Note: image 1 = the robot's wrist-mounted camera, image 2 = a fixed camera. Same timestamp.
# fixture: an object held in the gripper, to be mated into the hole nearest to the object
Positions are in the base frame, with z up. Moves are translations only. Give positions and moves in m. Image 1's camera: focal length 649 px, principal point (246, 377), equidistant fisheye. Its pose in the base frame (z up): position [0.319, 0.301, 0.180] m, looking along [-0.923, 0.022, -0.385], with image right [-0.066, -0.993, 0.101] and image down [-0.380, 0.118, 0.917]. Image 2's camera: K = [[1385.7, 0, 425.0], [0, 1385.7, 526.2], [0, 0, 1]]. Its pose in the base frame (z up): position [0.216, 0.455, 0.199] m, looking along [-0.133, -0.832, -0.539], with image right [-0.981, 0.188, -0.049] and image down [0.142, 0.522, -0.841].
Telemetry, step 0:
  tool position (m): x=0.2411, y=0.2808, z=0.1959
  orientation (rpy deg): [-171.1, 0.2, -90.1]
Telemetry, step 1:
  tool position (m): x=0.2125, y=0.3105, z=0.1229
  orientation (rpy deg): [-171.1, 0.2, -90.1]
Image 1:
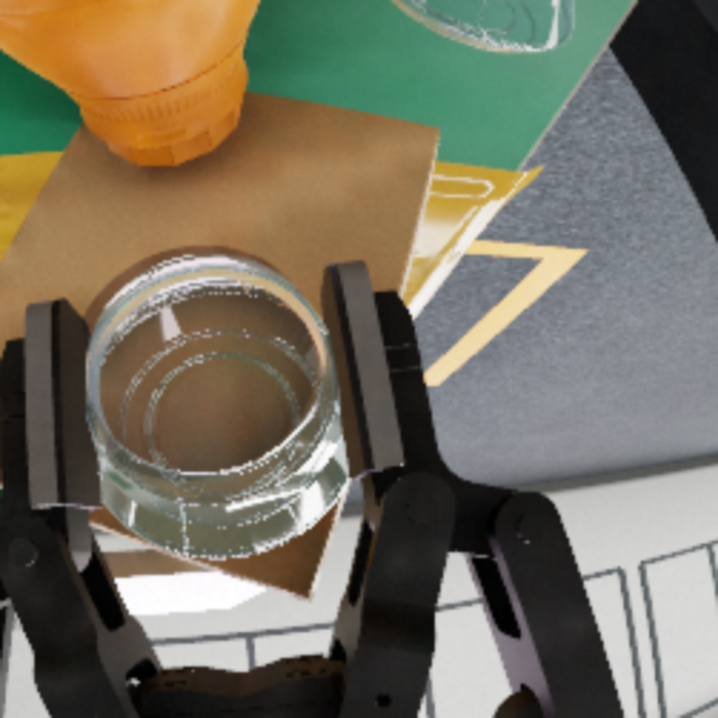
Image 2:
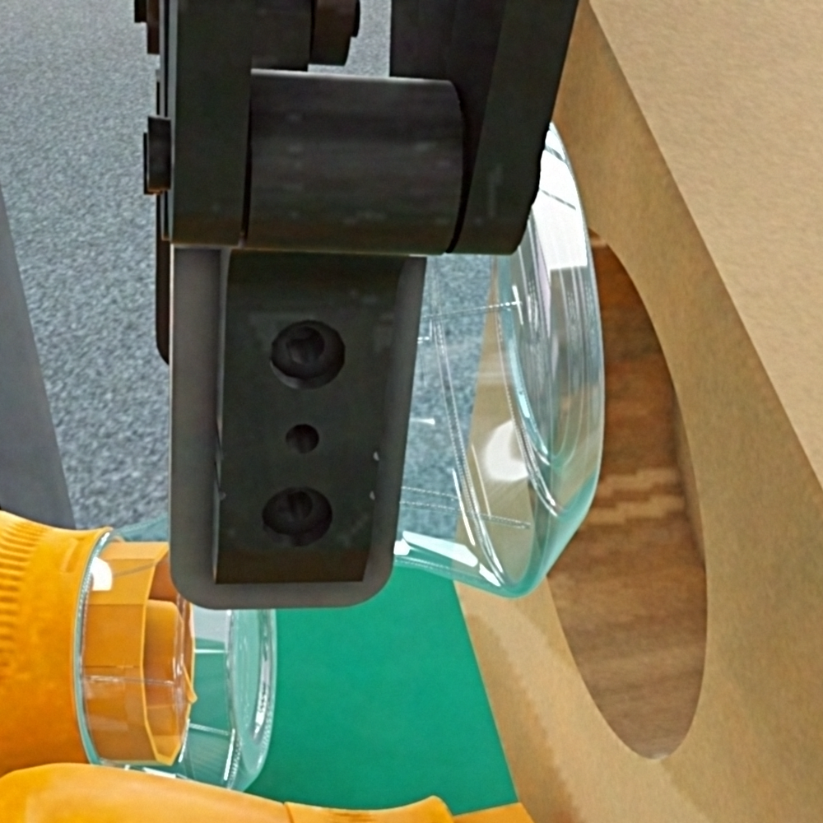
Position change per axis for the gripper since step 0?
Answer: x=-0.0286, y=0.0297, z=-0.0730
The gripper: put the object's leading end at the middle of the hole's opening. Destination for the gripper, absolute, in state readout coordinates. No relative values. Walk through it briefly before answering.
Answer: Now at x=0.2125, y=0.3105, z=0.1229
Move by x=-0.0044, y=0.0069, z=-0.0210
x: 0.2125 - 0.0044 = 0.2081
y: 0.3105 + 0.0069 = 0.3174
z: 0.1229 - 0.0210 = 0.1019
Final answer: x=0.2081, y=0.3174, z=0.1019
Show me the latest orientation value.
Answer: [-171.1, 0.2, -90.1]
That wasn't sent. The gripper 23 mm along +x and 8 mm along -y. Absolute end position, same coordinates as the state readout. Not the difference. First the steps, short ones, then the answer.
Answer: Now at x=0.2125, y=0.3105, z=0.1229
Move by x=0.0230, y=-0.0080, z=0.0000
x: 0.2125 + 0.0230 = 0.2355
y: 0.3105 - 0.0080 = 0.3025
z: 0.1229 + 0.0000 = 0.1229
Final answer: x=0.2355, y=0.3025, z=0.1229
